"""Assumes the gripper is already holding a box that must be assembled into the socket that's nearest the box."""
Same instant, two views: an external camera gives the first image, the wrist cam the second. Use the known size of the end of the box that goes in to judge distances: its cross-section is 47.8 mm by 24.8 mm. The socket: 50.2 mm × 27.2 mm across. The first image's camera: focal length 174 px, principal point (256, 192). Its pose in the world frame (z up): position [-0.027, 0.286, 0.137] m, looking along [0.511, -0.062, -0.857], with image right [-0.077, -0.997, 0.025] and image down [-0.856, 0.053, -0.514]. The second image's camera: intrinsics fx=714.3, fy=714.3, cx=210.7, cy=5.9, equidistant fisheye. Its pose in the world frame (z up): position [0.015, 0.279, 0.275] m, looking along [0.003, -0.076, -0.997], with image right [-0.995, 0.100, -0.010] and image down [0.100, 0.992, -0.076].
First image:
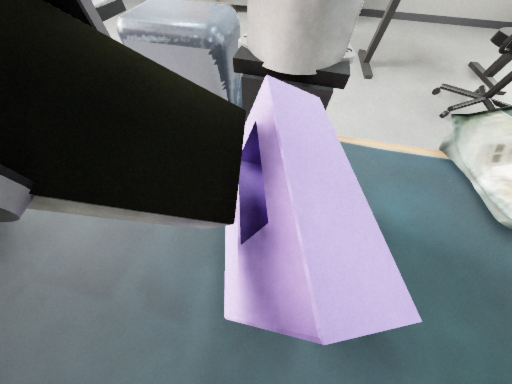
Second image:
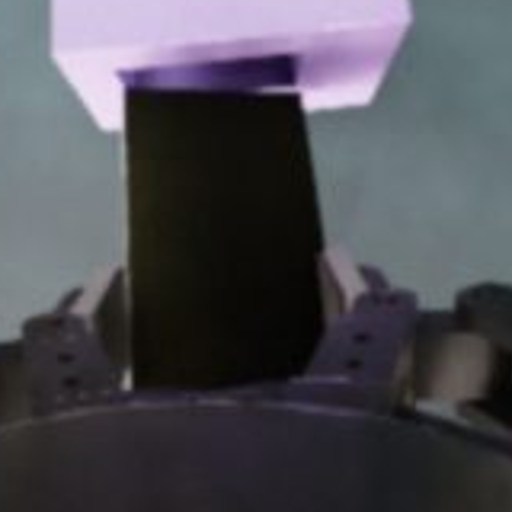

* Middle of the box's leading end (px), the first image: (227, 171)
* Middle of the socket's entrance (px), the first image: (248, 180)
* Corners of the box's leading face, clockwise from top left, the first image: (246, 110), (234, 224), (208, 230), (223, 139)
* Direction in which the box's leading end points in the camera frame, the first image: [0.83, 0.24, 0.50]
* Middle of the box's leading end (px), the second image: (206, 112)
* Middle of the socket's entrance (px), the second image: (211, 78)
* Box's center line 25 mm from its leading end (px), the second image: (212, 196)
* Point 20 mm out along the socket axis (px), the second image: (217, 147)
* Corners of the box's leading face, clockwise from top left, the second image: (123, 86), (301, 92), (277, 133), (117, 129)
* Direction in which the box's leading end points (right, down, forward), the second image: [-0.07, -0.80, 0.59]
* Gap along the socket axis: 9.9 mm
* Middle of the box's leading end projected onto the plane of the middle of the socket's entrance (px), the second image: (203, 78)
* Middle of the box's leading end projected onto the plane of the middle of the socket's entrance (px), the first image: (248, 175)

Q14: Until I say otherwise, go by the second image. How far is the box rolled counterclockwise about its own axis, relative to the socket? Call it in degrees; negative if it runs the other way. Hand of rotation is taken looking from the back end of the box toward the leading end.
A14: -14

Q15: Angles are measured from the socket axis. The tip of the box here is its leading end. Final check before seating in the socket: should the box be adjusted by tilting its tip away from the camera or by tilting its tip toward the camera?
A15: It should be adjusted by tilting its tip 11° toward the camera.

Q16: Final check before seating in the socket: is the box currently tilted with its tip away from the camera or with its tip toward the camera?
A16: It is tilted with its tip 11° away from the camera.

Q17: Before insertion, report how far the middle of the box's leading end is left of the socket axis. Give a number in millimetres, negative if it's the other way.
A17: 2.1

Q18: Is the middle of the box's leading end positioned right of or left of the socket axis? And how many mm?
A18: Left, 2.1 mm

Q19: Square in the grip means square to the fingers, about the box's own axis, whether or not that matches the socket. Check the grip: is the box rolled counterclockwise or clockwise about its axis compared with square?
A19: Clockwise
